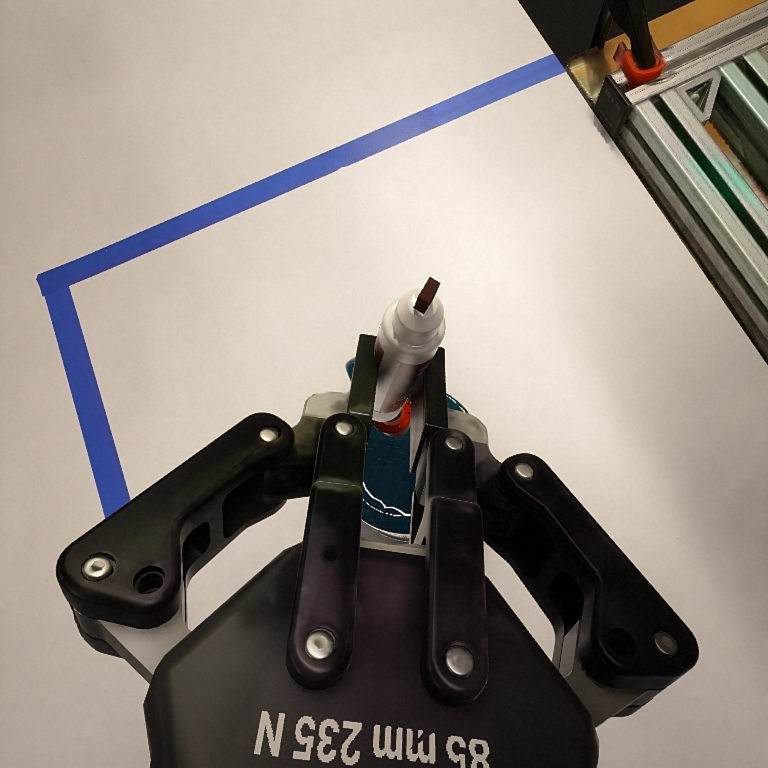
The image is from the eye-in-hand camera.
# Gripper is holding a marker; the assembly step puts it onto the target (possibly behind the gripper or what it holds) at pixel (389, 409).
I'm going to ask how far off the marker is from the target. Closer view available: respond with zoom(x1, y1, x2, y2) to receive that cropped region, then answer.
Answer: zoom(320, 360, 420, 460)
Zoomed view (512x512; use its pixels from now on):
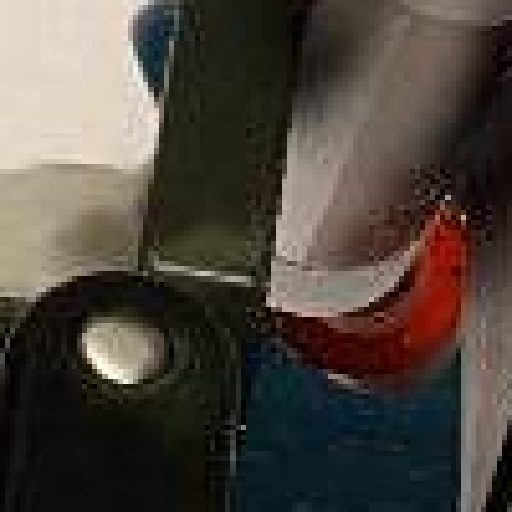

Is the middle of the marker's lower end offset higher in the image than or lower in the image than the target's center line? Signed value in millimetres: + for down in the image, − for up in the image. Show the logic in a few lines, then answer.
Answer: Bottom at (314, 208), target at (357, 250)
Gap along the axis ≈ 2.1 mm
Pushed straight on, it lands at (317, 214)
Its miss has a component of 37.7 px up in the image
Scale that way ≈ 11.86 px/mm
Offset = 37.7 / 11.86 = 3.2 mm
Final answer: -3.2

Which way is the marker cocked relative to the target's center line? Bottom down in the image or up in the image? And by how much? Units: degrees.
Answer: Up, 1°

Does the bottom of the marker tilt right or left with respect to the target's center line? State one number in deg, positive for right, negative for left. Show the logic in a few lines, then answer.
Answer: Bottom at (314, 208)
50 mm back along its center line: (389, 34)
If it were straight, that would be at (234, 26)
The difference has a component of 153.6 px right
At about 15.24 px/mm, that's 153.6 / 15.24 = 10.1 mm
Its top leans asin(10.1 / 50) = 12° that way, so its bottom points left
Final answer: -12

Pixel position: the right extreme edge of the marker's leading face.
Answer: (424, 210)

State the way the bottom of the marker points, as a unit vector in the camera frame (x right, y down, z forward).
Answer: [-0.10, 0.25, 0.96]

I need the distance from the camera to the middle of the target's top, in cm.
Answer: 24.1 cm

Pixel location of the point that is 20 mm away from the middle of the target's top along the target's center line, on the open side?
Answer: (332, 191)

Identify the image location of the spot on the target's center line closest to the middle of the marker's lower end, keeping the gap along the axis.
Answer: (354, 245)
